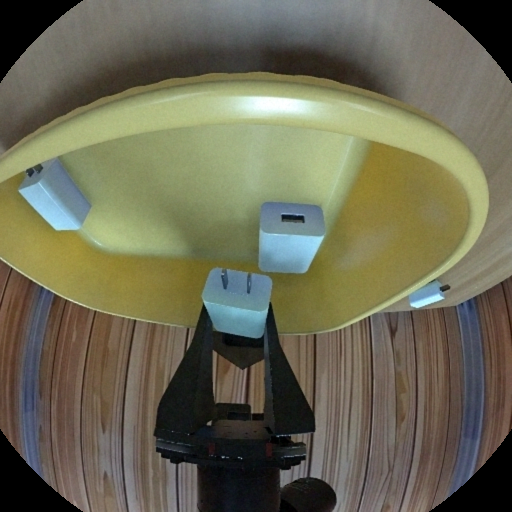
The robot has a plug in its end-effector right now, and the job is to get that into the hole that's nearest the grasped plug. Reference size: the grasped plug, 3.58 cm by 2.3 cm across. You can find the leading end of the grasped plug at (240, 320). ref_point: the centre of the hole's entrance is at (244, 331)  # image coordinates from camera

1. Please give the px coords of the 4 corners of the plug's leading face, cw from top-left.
(220, 302), (267, 310), (262, 339), (212, 330)
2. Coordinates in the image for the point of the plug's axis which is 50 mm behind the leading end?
(237, 286)
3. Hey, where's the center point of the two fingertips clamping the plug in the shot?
(238, 309)
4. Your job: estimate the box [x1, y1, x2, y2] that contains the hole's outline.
[221, 315, 267, 348]
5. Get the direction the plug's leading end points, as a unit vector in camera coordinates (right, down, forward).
[-0.03, 0.62, 0.78]
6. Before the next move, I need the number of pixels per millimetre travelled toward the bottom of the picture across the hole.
1.1
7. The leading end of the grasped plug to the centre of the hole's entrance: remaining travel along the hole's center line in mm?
Can't tell exactly from nearly end-on: roughly 32 to 53 mm. A look from the side would settle it.
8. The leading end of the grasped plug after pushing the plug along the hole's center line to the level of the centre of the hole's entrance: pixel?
(243, 329)
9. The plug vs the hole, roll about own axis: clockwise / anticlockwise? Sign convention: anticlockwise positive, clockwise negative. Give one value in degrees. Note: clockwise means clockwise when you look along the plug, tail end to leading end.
-7
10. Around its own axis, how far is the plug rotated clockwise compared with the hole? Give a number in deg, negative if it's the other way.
7
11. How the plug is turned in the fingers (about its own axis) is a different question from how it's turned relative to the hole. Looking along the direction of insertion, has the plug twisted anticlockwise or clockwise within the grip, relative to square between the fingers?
clockwise
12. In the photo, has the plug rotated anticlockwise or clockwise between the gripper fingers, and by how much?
It has rotated 10° clockwise between the fingers.
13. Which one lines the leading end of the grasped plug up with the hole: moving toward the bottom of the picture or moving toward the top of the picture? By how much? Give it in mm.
down, 2.3 mm
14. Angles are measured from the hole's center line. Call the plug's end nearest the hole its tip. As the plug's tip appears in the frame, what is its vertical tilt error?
Tip tilted down
